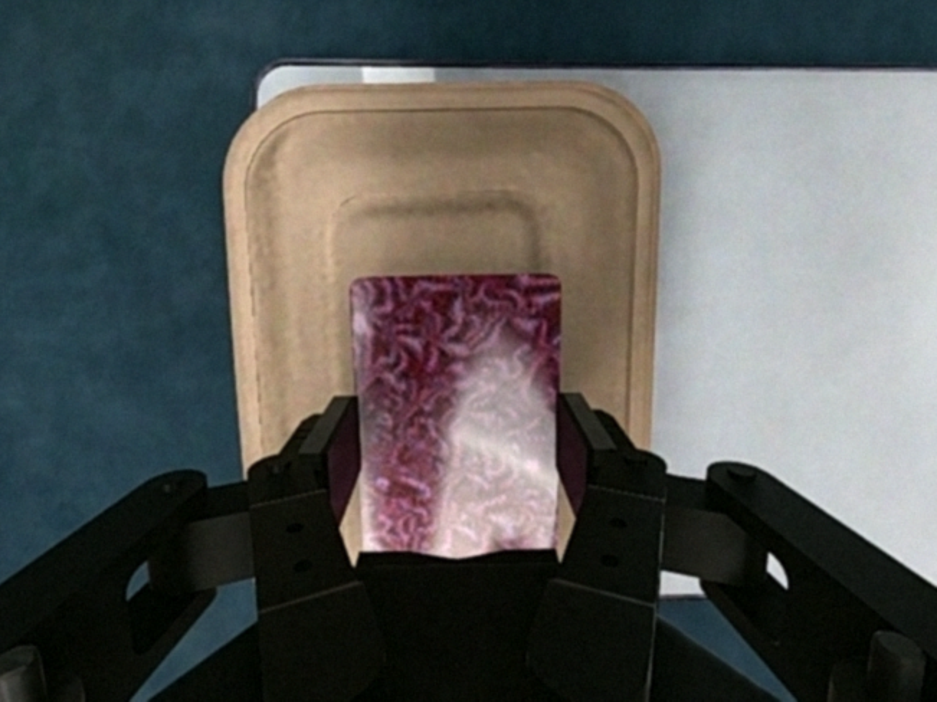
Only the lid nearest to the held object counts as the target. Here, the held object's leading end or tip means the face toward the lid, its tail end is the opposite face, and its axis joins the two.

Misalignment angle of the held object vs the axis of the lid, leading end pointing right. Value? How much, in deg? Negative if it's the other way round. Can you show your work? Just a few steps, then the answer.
Leading end at x=463, y=426
10 mm back along its center line: x=463, y=442
If it were straight, that would be at x=463, y=441
The difference has a component of 0.0 px left
At about 3.74 px/mm, that's 0.0 / 3.74 = 0.0 mm
Its tail end leans asin(0.0 / 10) = 0° that way
=> 0

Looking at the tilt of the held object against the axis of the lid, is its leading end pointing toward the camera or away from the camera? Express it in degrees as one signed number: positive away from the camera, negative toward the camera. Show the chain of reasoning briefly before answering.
Leading end at x=463, y=426
10 mm back along its center line: x=463, y=442
If it were straight, that would be at x=463, y=441
The difference has a component of 1.2 px away from the camera
At about 3.55 px/mm, that's 1.2 / 3.55 = 0.3 mm
Its tail end leans asin(0.3 / 10) = 2° that way, so its leading end points toward the camera
=> -2

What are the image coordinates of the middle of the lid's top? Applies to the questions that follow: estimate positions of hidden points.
x=443, y=395

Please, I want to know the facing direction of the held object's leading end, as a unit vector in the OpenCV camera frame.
[-0.01, -0.18, 0.98]

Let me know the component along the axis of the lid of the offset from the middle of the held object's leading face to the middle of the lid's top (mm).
23.4

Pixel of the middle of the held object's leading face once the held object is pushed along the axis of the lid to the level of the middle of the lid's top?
x=462, y=398
